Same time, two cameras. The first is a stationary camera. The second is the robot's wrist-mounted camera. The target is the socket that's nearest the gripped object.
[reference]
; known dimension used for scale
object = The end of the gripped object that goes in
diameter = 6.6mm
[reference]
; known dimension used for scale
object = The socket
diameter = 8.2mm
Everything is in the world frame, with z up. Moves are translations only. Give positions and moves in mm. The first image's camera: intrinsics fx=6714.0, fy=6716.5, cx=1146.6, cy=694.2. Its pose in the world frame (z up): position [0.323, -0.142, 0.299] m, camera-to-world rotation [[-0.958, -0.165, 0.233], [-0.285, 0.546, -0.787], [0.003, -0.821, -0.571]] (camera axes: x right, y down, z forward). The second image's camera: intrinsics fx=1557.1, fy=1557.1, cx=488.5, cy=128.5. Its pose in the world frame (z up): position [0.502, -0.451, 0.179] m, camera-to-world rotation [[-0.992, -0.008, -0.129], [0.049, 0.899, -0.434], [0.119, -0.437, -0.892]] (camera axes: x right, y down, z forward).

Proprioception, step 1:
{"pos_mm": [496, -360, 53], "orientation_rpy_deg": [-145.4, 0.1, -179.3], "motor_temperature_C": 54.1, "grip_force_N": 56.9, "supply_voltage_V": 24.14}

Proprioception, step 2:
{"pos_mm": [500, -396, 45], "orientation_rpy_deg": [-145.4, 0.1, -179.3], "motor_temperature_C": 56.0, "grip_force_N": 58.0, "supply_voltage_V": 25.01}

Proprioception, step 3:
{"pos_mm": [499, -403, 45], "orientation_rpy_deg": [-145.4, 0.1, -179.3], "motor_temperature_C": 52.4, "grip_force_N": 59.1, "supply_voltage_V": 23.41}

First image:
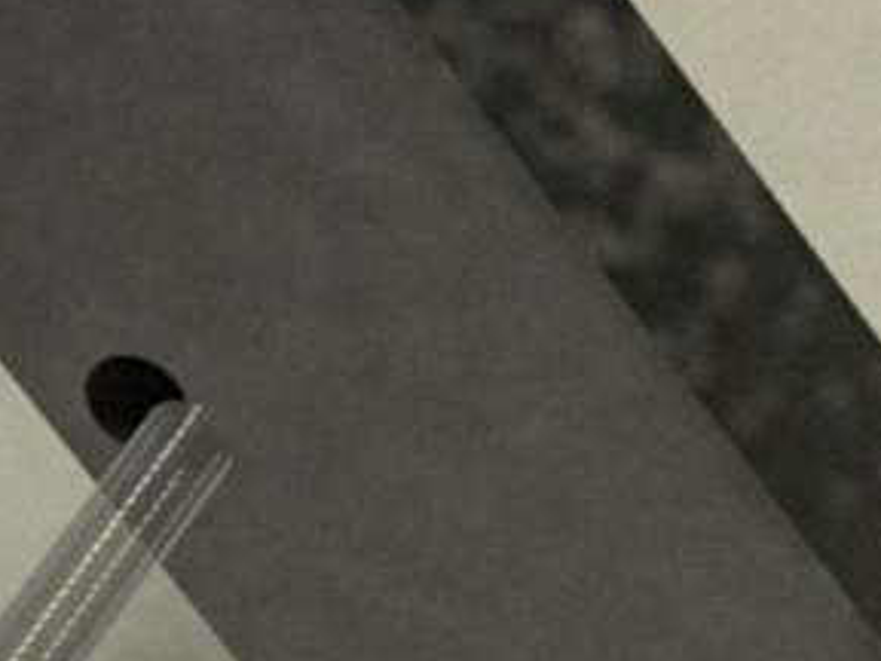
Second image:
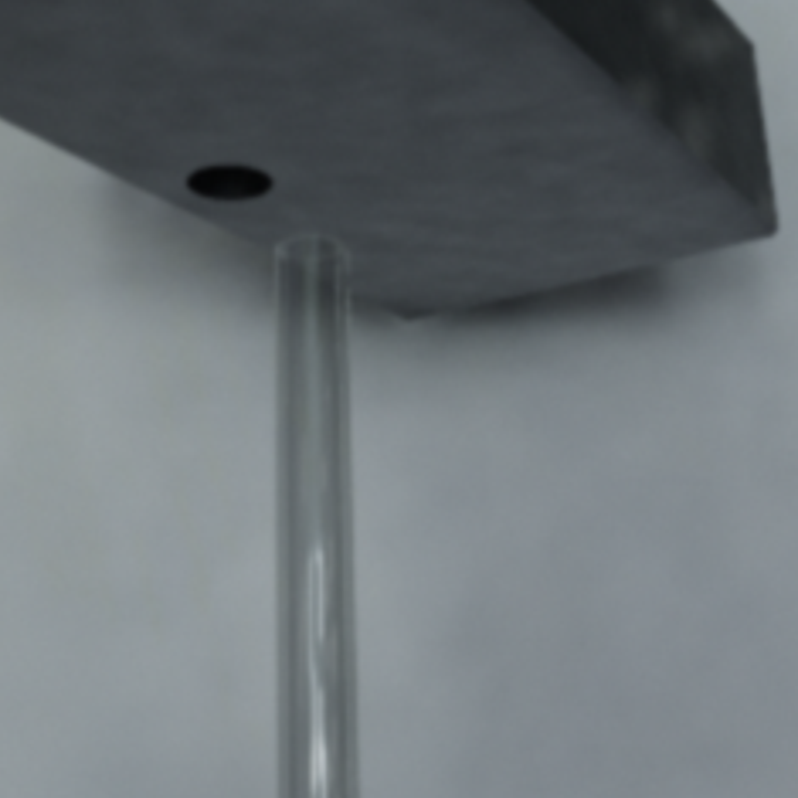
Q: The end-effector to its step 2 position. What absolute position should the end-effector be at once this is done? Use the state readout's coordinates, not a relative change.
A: [500, -396, 45]
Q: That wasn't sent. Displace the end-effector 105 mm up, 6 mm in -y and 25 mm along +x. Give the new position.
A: [524, -409, 150]
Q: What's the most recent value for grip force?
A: 59.1 N
